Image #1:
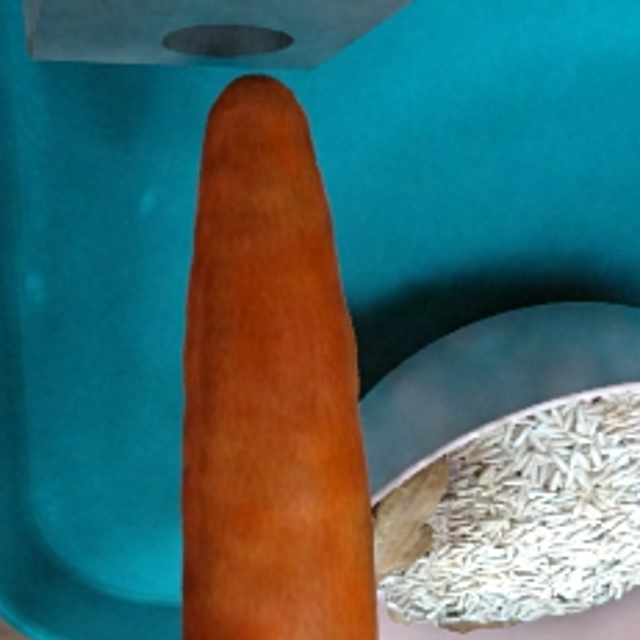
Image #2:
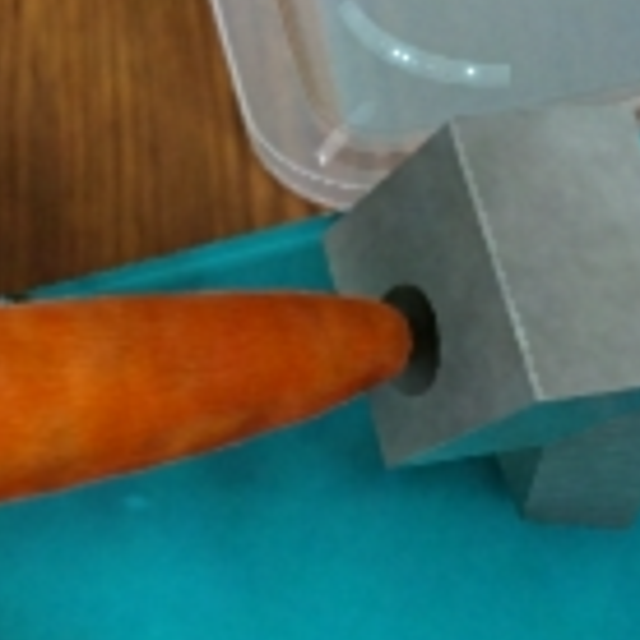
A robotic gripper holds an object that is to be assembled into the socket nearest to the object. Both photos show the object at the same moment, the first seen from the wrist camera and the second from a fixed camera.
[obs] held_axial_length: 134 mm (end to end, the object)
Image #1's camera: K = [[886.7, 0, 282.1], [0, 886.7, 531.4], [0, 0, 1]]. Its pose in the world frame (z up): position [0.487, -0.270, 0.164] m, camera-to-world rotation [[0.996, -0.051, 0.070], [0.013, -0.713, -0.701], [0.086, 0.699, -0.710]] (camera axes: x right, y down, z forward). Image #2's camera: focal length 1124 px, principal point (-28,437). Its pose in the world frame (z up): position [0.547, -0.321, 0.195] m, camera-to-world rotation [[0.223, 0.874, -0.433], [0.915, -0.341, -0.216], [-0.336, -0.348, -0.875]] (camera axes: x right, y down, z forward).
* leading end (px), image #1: (255,71)
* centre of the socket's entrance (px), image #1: (228,41)
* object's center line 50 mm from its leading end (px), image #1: (270,553)
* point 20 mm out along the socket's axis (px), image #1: (236,245)
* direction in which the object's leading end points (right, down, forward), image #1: [-0.03, -0.96, -0.27]
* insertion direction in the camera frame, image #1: [-0.03, -0.96, -0.27]
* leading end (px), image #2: (406,339)
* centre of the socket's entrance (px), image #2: (406,340)
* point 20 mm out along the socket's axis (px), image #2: (255,359)
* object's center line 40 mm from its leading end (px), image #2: (76,378)
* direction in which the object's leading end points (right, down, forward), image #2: [0.96, -0.13, 0.23]
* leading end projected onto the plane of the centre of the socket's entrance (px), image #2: (435,335)
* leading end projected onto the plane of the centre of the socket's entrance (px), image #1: (254,28)

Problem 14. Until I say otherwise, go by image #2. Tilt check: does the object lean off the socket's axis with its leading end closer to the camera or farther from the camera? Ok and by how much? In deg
0 degrees

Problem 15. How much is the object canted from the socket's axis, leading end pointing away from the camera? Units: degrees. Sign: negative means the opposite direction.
0

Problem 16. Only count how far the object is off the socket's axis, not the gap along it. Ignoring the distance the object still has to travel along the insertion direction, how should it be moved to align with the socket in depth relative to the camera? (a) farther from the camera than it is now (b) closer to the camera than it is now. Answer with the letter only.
a

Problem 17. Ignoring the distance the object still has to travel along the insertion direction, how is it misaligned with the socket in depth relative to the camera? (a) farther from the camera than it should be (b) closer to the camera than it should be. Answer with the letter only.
b

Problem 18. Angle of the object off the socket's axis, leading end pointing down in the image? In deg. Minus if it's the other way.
0
